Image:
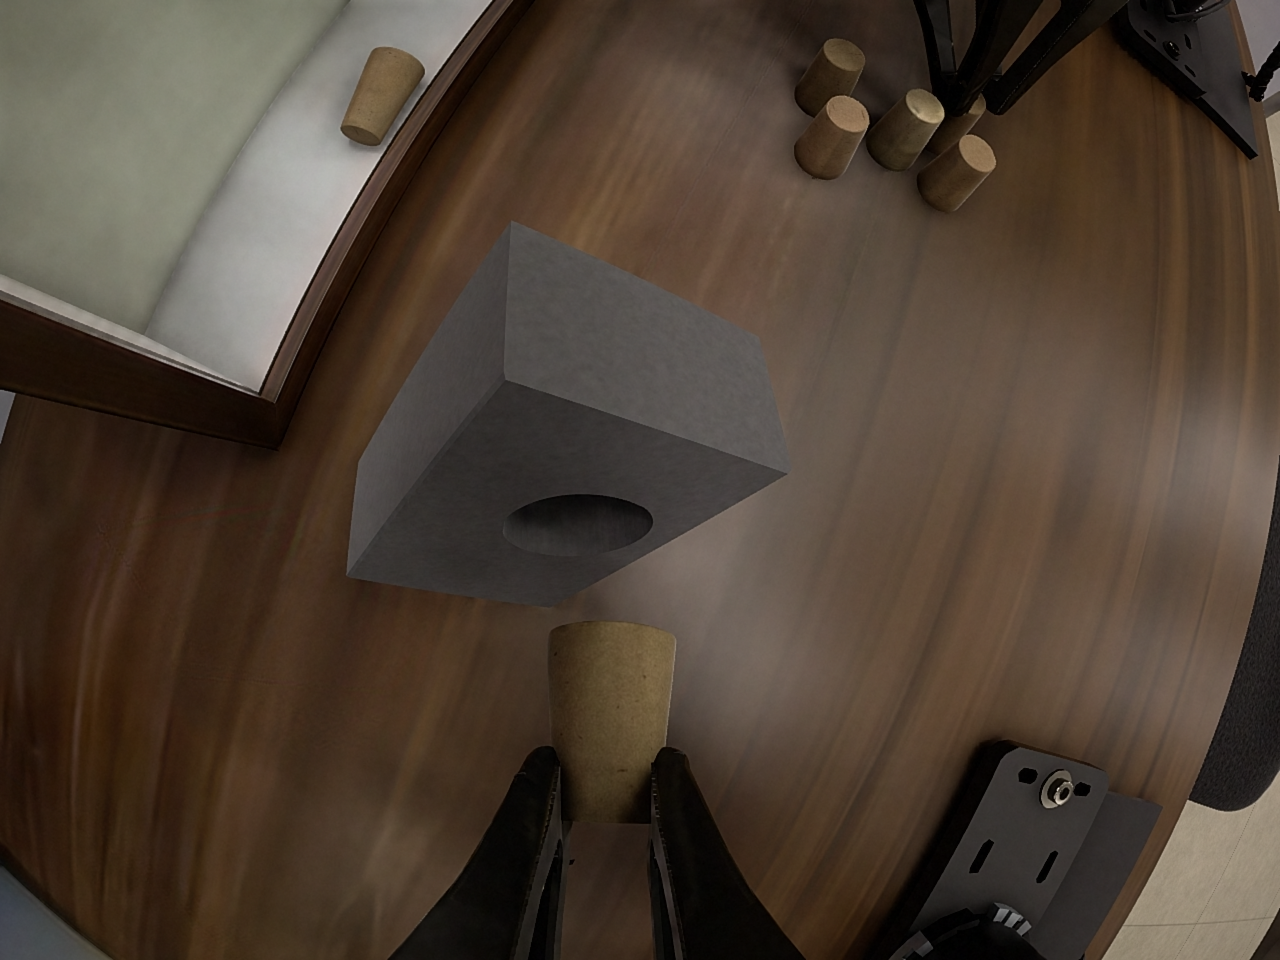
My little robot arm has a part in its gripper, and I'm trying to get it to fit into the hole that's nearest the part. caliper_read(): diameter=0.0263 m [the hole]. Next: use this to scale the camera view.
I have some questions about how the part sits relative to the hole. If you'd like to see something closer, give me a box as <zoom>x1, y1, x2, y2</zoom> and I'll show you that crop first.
<zoom>360, 400, 870, 910</zoom>
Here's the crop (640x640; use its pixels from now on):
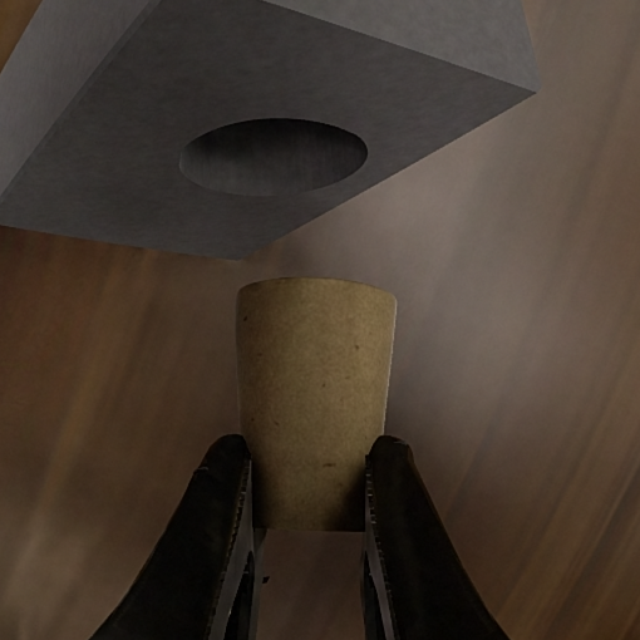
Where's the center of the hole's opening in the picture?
(273, 161)
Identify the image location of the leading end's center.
(315, 299)
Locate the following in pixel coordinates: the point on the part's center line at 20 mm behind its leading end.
(310, 449)
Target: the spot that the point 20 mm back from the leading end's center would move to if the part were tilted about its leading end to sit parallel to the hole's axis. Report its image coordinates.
(329, 449)
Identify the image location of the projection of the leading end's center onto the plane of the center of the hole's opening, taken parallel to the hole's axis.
(304, 165)
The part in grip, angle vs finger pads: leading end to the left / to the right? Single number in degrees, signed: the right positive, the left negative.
1
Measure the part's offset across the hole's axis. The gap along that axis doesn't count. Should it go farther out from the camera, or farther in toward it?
Farther in toward the camera, 2.2 mm.
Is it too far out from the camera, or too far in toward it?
Too far out from the camera, 2.2 mm.
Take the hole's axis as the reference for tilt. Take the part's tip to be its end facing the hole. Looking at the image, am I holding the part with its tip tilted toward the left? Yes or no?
No
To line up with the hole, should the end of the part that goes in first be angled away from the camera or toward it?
toward
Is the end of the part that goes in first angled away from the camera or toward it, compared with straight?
away
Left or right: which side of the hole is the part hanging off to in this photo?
right
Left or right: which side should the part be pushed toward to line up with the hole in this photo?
left
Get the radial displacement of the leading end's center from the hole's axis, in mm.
4.9
